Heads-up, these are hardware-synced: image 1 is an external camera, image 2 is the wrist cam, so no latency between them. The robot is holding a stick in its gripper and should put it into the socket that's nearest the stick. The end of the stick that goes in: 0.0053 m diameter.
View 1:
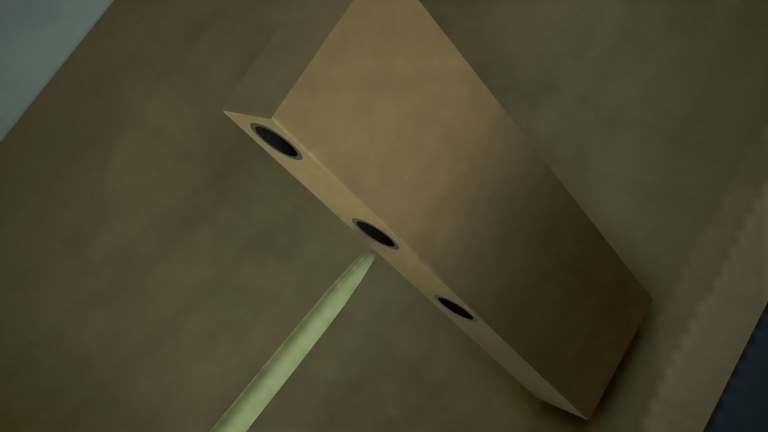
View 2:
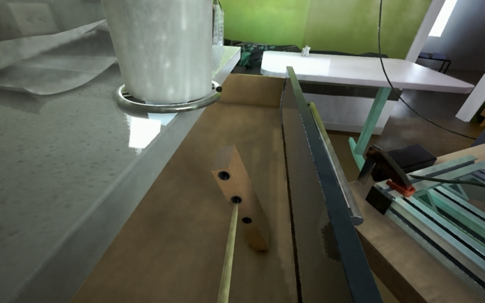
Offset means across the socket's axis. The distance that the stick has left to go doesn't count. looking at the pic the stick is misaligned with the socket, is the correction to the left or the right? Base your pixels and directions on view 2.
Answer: to the left
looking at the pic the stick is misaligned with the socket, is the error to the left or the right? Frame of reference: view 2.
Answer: to the right
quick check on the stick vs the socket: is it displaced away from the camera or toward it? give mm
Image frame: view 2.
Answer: away from the camera, 2.5 mm
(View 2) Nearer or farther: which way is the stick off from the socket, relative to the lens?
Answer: Farther
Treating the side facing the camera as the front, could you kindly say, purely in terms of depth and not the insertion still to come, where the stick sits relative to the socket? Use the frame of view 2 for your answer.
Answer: Behind it
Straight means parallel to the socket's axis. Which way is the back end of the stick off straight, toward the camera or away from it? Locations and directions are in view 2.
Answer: Toward the camera, by 17.7°.
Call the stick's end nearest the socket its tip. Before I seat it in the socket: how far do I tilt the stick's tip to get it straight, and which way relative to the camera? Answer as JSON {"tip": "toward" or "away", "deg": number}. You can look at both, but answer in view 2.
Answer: {"tip": "toward", "deg": 17.7}
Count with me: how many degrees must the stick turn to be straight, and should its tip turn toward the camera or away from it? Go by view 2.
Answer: 17.7 degrees, toward the camera.
